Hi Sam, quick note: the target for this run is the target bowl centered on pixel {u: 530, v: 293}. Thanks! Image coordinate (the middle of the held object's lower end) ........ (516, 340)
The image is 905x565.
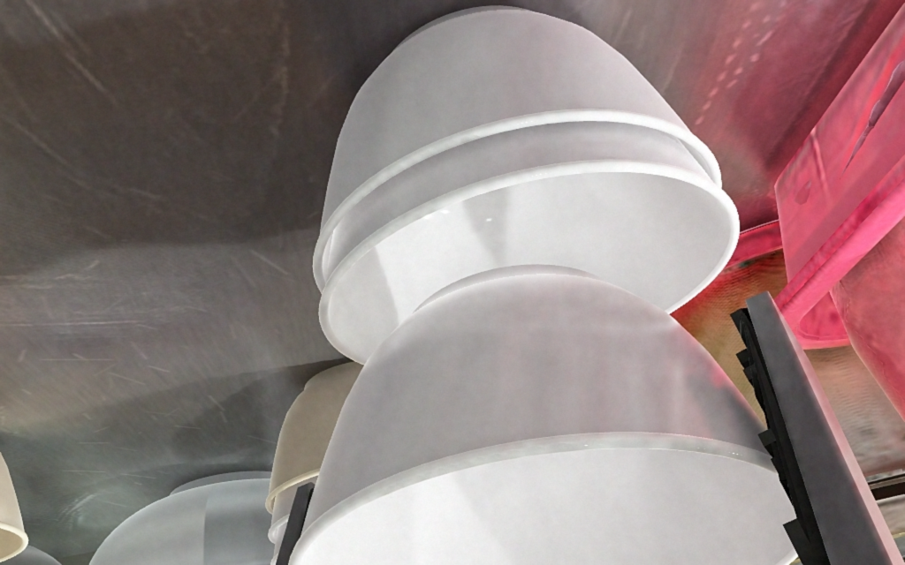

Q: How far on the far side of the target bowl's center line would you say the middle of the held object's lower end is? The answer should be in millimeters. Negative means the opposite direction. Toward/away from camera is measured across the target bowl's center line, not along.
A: 0.2
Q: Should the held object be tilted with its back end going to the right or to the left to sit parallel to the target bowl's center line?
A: right
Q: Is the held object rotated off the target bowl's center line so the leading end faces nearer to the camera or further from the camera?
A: further
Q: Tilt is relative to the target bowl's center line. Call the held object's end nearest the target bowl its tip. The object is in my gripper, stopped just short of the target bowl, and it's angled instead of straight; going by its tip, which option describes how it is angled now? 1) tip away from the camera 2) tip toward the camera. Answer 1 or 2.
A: 1
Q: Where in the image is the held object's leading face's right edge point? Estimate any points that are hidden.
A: (635, 317)
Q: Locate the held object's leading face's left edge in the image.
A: (402, 361)
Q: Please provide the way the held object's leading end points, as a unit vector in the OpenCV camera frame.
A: [-0.08, -0.77, 0.63]
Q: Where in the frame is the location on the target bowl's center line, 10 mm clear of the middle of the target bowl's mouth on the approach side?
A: (541, 334)
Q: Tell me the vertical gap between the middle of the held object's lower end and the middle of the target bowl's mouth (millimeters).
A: 9.8
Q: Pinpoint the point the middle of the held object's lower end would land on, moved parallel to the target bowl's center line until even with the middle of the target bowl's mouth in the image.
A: (506, 299)
